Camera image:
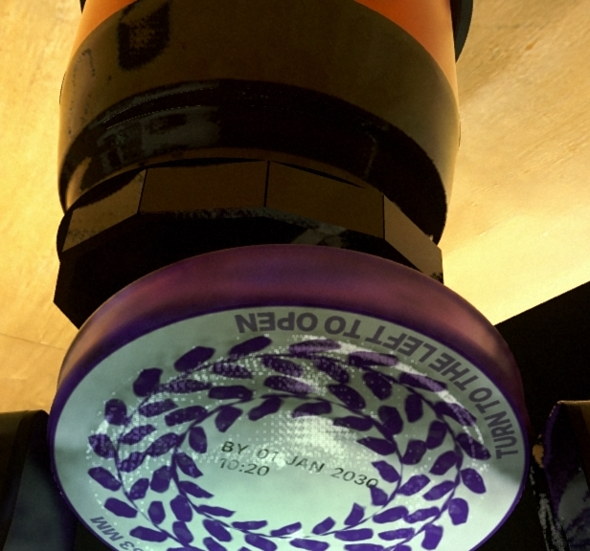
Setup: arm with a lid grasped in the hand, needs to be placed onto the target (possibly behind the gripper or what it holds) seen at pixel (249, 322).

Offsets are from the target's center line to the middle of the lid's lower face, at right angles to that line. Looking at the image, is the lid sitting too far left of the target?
No
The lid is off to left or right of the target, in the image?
Right
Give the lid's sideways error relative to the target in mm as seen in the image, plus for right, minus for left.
+7.0 mm
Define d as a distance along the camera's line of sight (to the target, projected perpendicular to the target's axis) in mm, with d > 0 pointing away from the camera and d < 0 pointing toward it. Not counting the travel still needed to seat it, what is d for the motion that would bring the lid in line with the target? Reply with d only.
-1.9
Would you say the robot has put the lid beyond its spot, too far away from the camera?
Yes
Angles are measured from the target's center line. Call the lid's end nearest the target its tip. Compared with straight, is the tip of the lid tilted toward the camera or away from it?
The tip is tilted 22° away from the camera.
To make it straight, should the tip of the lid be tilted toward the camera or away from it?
The tip should be tilted 22° toward the camera.
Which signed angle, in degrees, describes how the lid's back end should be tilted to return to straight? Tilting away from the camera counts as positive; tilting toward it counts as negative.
+22°
